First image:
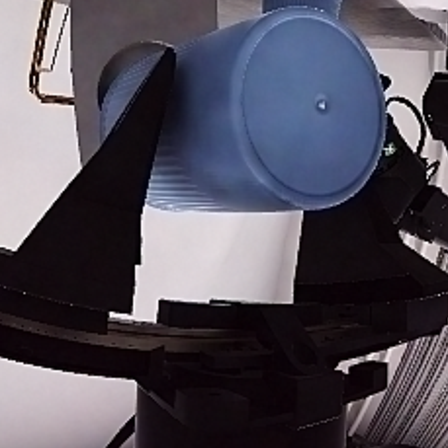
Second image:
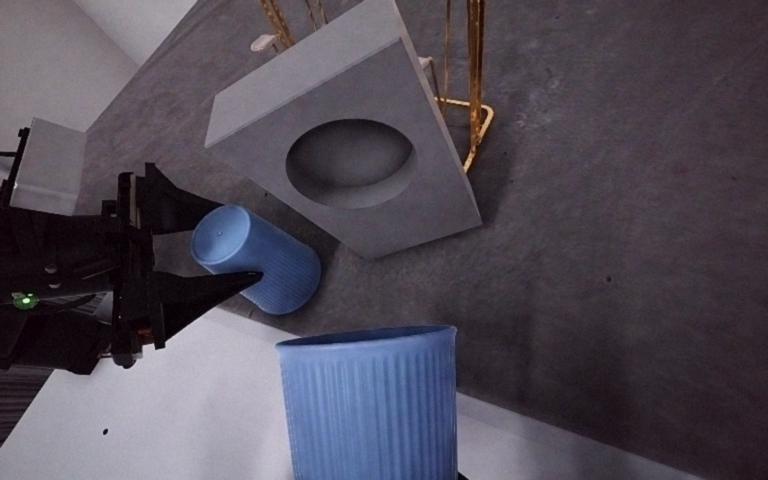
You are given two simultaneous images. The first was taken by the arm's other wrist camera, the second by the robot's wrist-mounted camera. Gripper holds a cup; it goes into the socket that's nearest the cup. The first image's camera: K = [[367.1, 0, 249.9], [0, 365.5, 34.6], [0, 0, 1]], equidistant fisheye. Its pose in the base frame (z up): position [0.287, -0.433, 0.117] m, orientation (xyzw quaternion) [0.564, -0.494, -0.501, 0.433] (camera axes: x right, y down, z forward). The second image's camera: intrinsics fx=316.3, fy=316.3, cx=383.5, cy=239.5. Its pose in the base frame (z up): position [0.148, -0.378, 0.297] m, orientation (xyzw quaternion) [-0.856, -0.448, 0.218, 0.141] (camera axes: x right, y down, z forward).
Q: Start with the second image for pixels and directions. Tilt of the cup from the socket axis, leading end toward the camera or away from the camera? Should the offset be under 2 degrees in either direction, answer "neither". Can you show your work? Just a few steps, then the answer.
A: If it were straight, the cup would be seen about 78° from end-on
It's seen about 93° from end-on
Its rear end leans 93 - 78 = 15° away from the camera, so its leading end points toward the camera
Answer: toward

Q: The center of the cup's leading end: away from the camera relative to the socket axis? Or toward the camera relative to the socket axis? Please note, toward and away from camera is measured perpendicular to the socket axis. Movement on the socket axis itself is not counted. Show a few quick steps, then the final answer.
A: Leading end at (367, 333), socket at (353, 171)
Gap along the axis ≈ 107.9 mm
Pushed straight in, it lands at (353, 162)
Its miss has a component of 9.1 px toward the camera
Scale that way ≈ 1.05 px/mm
Offset = 9.1 / 1.05 = 8.7 mm
Answer: toward
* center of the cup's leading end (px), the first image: (180, 130)
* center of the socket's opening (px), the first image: (151, 94)
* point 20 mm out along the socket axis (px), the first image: (155, 97)
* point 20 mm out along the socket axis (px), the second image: (355, 196)
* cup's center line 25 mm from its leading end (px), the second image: (371, 389)
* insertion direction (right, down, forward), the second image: [-0.11, -0.87, 0.47]
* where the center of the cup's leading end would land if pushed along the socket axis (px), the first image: (146, 104)

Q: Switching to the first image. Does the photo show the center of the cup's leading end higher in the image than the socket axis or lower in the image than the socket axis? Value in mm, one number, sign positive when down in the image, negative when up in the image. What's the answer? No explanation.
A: +7.8

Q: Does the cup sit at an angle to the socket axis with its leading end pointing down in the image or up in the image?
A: down

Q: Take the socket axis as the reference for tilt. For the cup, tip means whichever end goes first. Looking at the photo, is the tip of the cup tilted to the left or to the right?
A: To the left.

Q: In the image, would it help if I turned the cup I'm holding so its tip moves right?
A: Yes
